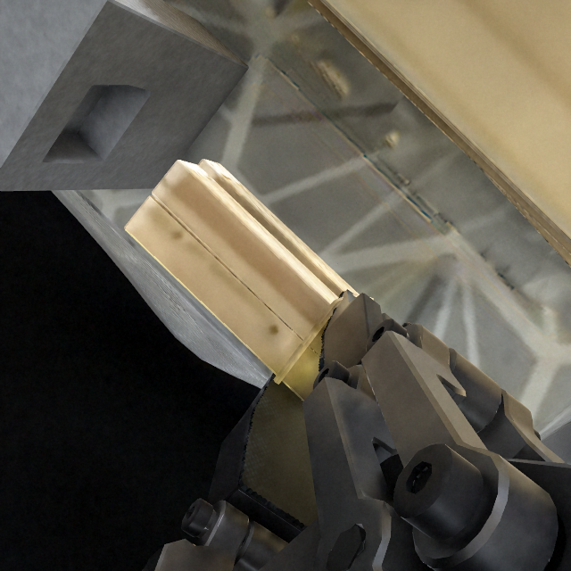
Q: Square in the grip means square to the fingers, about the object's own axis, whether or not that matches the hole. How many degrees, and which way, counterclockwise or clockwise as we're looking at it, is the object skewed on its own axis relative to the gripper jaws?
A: 7 degrees clockwise

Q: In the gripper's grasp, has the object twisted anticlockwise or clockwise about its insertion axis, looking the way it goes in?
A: Clockwise

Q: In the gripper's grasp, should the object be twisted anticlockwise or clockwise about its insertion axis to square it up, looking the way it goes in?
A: Anticlockwise

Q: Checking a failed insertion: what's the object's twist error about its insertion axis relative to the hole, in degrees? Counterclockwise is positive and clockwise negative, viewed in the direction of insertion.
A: -5°

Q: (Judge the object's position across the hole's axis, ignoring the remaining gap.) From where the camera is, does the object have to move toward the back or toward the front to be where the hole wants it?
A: back

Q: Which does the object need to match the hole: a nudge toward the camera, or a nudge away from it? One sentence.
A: It needs a nudge away from the camera.

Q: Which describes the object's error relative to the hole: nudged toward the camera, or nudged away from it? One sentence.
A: It's nudged toward the camera.
